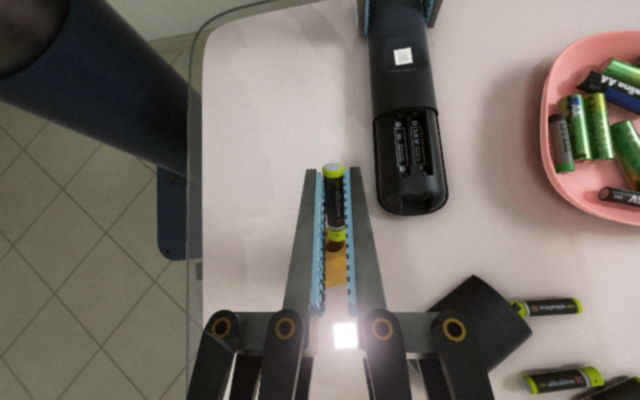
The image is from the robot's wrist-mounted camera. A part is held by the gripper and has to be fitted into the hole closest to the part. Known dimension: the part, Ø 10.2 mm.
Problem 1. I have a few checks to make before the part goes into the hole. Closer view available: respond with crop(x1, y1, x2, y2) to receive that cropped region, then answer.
crop(300, 170, 400, 270)
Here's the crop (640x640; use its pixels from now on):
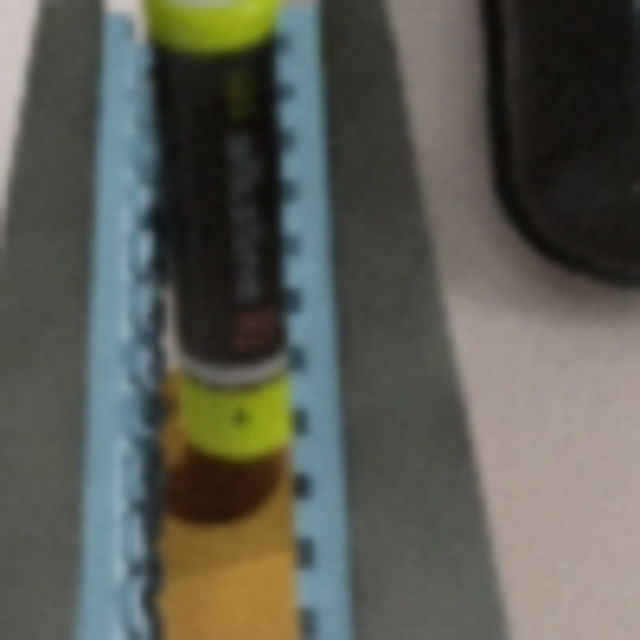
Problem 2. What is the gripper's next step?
Swing the part's tail end 10 degrees toward the camera, pivoting on its leading end. Shift the part 3.0 mm left. Then slide it straight in.
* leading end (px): [241, 430]
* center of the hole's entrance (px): [209, 464]
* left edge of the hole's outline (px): [136, 470]
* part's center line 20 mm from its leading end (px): [228, 247]
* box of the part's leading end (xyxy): [184, 393, 298, 471]
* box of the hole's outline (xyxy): [136, 406, 283, 525]
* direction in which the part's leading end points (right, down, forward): [0.09, 0.83, 0.56]
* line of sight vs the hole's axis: 37 degrees
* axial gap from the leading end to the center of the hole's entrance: 4.6 mm
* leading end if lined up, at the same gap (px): [206, 433]
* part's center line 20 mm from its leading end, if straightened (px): [229, 275]
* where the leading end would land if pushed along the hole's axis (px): [243, 462]
